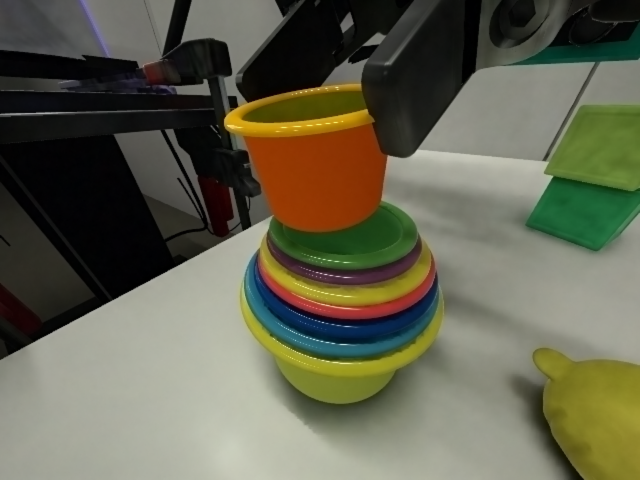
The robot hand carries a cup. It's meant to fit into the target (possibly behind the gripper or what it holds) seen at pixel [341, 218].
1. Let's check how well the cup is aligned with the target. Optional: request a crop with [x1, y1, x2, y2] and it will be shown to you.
[180, 40, 470, 330]
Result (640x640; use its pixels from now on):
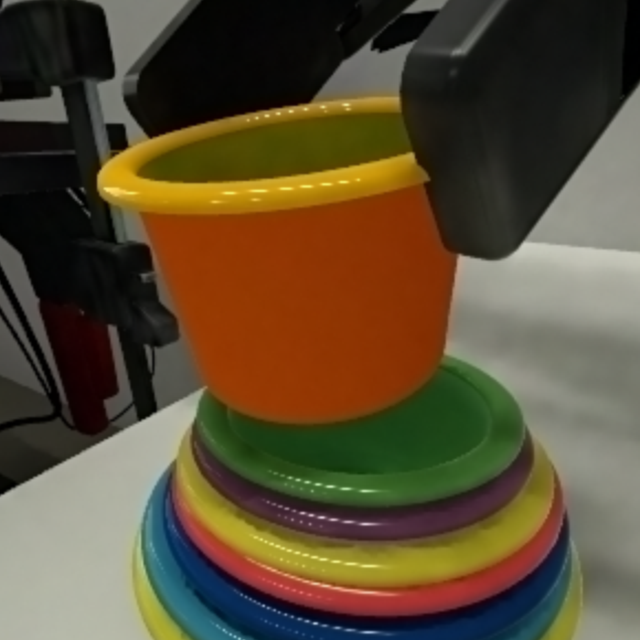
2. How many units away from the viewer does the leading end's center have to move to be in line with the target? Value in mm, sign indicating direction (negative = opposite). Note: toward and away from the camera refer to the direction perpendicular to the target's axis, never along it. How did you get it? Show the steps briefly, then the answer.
Leading end at (321, 357), target at (357, 392)
Gap along the axis ≈ 4.5 mm
Pushed straight in, it lands at (320, 380)
Its miss has a component of 11.6 px away from the viewer
Scale that way ≈ 2.49 px/mm
Offset = 11.6 / 2.49 = 4.7 mm
Final answer: -4.7
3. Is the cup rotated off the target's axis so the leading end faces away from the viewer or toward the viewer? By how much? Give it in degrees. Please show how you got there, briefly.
If it were straight, the cup would be seen about 67° from end-on
It's seen about 58° from end-on
Its tail end leans 67 - 58 = 9° toward the viewer, so its leading end points away from the viewer
Final answer: 9° away
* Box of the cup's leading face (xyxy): [209, 304, 437, 431]
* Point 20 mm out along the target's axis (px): (363, 273)
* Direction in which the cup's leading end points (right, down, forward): [0.11, 0.74, 0.67]
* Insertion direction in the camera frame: [0.00, 0.84, 0.54]
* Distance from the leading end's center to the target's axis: 8.0 mm
